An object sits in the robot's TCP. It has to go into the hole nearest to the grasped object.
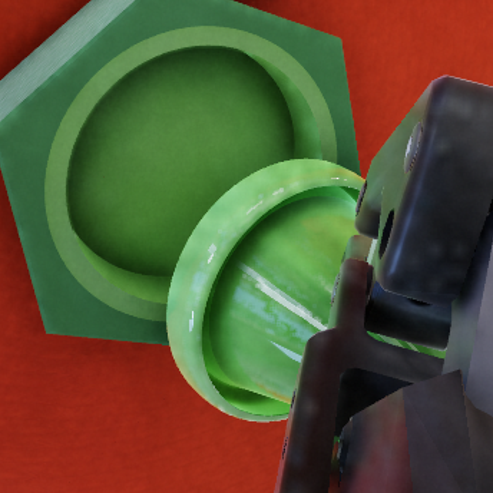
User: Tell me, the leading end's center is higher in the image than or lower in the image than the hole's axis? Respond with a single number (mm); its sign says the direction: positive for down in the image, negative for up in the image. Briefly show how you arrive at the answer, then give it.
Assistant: Leading end at [282, 280], hole at [203, 177]
Gap along the axis ≈ 10.6 mm
Pushed straight in, it lands at [267, 265]
Its miss has a component of 99.5 px down in the image
Scale that way ≈ 3.41 px/mm
Offset = 99.5 / 3.41 = 29.2 mm
Final answer: 29.2

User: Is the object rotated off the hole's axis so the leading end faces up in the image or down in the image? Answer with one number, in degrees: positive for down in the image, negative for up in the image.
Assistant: -2

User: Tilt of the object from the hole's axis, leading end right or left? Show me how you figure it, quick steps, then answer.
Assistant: Leading end at [282, 280]
20 mm back along its center line: [325, 314]
If it were straight, that would be at [315, 314]
The difference has a component of 10.9 px right
At about 3.66 px/mm, that's 10.9 / 3.66 = 3.0 mm
Its back end leans asin(3.0 / 20) = 9° that way, so its leading end points left
Final answer: Left

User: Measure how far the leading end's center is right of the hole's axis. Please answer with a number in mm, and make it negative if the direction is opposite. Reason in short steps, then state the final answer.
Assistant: Leading end at [282, 280], hole at [203, 177]
Gap along the axis ≈ 10.6 mm
Pushed straight in, it lands at [267, 265]
Its miss has a component of 63.0 px right
Scale that way ≈ 3.44 px/mm
Offset = 63.0 / 3.44 = 18.3 mm
Final answer: 18.3

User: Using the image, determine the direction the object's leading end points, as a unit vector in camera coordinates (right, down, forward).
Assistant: [-0.57, -0.18, 0.80]

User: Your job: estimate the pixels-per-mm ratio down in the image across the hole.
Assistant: 3.6
